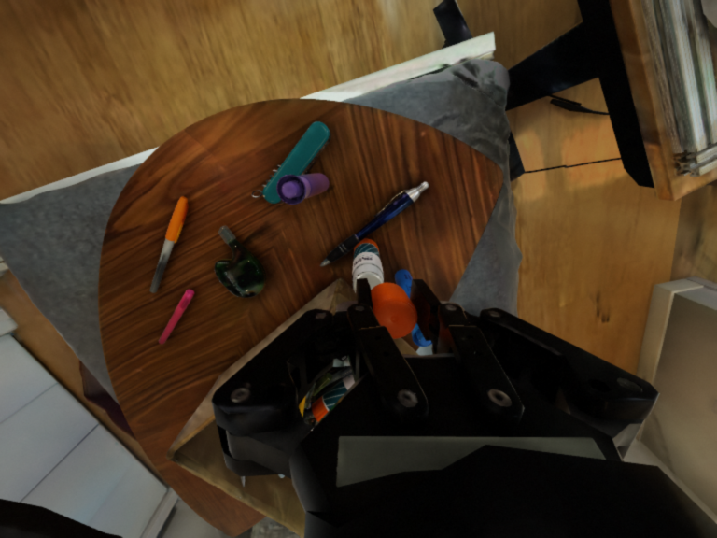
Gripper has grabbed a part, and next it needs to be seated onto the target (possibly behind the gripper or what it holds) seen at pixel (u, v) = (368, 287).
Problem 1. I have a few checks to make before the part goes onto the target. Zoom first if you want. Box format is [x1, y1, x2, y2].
[350, 240, 470, 360]
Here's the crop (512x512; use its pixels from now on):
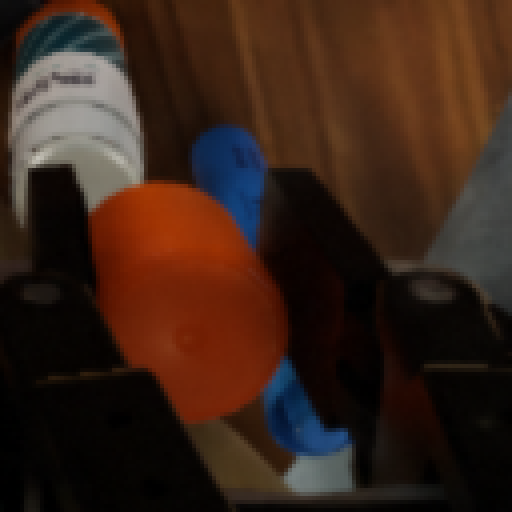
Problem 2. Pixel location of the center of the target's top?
(80, 201)
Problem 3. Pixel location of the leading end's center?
(157, 263)
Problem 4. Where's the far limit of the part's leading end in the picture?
(165, 343)
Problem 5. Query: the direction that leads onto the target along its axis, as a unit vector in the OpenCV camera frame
[0.02, -0.36, 0.93]
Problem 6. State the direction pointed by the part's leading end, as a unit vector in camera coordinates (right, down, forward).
[-0.05, -0.28, 0.96]
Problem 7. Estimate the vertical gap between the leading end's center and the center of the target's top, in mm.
29 mm
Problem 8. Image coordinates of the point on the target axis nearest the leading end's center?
(83, 279)
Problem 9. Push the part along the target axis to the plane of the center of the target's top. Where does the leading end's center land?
(144, 187)
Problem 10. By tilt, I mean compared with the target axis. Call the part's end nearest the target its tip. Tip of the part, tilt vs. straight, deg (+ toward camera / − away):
-4°
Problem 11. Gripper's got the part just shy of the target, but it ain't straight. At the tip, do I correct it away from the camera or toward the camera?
Toward
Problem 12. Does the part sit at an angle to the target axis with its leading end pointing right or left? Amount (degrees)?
left, 5°
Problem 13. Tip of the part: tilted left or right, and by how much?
Left by 5°
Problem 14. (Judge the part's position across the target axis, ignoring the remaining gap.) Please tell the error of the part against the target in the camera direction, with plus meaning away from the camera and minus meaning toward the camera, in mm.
-2 mm
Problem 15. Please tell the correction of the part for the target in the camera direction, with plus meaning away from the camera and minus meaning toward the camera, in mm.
+2 mm
